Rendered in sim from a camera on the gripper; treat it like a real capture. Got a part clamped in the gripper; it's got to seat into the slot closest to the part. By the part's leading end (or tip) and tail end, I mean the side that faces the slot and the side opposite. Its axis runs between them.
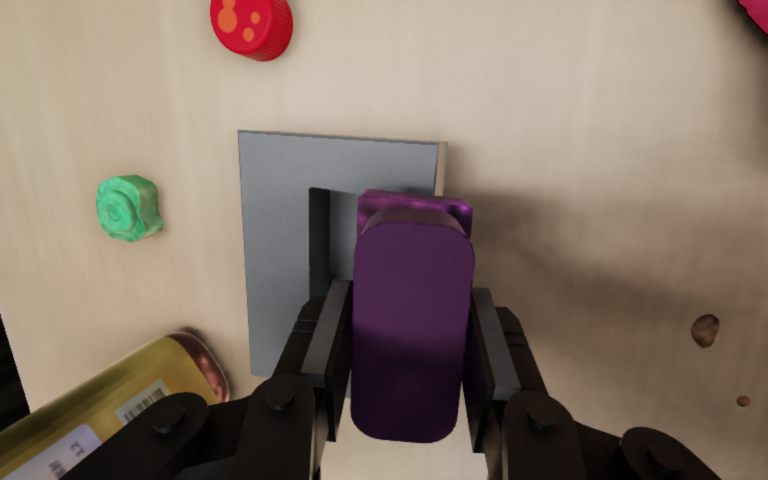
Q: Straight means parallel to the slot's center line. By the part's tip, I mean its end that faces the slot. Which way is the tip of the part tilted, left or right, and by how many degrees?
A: Left, 11 degrees
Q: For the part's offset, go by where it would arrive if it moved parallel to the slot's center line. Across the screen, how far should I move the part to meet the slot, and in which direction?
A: 28.3 mm to the left
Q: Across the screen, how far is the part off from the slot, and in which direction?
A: 28.3 mm to the right
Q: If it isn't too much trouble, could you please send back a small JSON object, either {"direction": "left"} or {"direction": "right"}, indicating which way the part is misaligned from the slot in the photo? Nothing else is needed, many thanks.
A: {"direction": "right"}
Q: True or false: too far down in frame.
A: False
